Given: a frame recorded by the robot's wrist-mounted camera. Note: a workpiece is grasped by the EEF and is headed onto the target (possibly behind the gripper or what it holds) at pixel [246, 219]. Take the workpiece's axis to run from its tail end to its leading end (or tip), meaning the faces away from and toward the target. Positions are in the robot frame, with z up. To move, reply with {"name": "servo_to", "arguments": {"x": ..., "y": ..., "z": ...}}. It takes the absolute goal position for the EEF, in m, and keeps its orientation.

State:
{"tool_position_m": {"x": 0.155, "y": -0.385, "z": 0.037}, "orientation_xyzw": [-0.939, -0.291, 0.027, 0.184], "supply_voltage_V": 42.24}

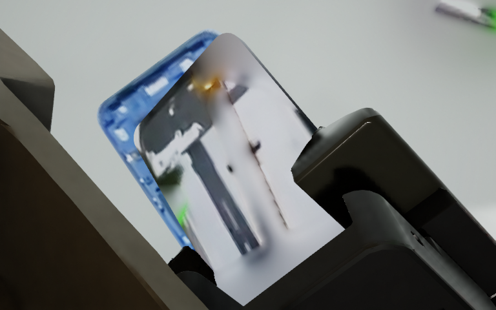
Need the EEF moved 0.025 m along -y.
{"name": "servo_to", "arguments": {"x": 0.155, "y": -0.410, "z": 0.037}}

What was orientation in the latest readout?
[-0.939, -0.291, 0.027, 0.184]
